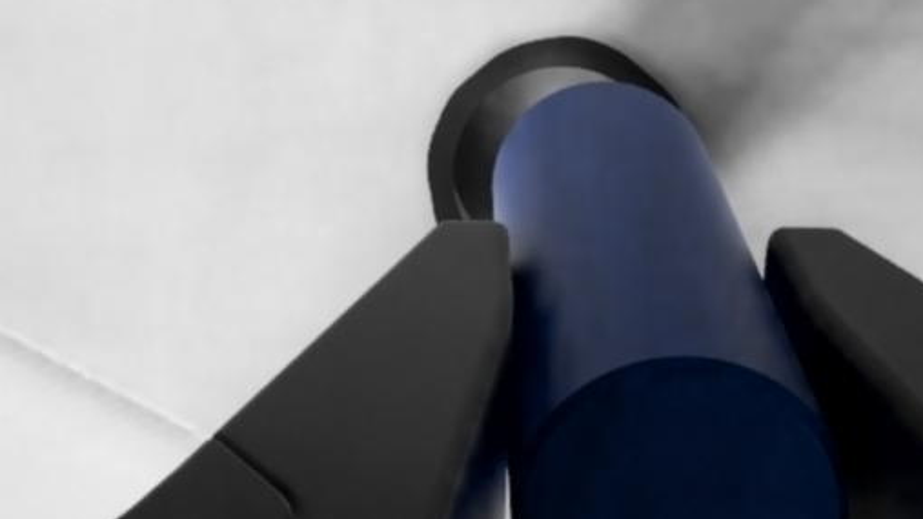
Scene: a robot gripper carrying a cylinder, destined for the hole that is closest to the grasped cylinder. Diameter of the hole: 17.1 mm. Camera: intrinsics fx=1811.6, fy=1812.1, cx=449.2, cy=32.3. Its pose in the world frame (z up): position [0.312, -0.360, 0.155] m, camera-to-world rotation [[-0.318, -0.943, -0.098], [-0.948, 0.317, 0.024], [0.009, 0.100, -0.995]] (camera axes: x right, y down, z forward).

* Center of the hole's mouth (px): [561, 174]
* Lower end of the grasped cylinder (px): [601, 184]
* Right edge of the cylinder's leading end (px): [710, 184]
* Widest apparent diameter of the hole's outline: 217 px
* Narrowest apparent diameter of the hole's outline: 212 px
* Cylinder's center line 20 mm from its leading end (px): [625, 285]
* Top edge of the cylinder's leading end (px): [603, 79]
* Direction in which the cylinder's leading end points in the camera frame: [0.01, -0.24, 0.97]
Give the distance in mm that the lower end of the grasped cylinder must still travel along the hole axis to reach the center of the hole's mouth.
Hard to tell when looking along the axis: roughly 0 to 14 mm. A look from the side would settle it.
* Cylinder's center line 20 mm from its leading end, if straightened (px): [630, 242]
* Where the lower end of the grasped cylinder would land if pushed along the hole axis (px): [591, 164]
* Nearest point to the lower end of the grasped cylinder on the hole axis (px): [569, 195]
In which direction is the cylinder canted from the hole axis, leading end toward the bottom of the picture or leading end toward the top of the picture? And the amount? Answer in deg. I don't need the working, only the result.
8 degrees up
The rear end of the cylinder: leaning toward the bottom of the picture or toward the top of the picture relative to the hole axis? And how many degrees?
8 degrees down
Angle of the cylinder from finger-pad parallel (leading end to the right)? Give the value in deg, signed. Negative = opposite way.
0
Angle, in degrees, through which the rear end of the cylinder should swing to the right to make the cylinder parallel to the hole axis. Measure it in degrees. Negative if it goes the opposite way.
1
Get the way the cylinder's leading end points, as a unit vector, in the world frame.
[0.13, -0.06, -0.99]
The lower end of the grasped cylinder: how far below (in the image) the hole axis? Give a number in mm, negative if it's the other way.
-0.8
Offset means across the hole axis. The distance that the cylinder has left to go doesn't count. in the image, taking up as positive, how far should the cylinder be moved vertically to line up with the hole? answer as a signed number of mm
-0.8 mm
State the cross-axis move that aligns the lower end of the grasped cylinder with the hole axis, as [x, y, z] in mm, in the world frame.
[0.0, 2.5, 0.0]
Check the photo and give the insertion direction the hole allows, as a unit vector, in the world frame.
[0.00, 0.00, -1.00]
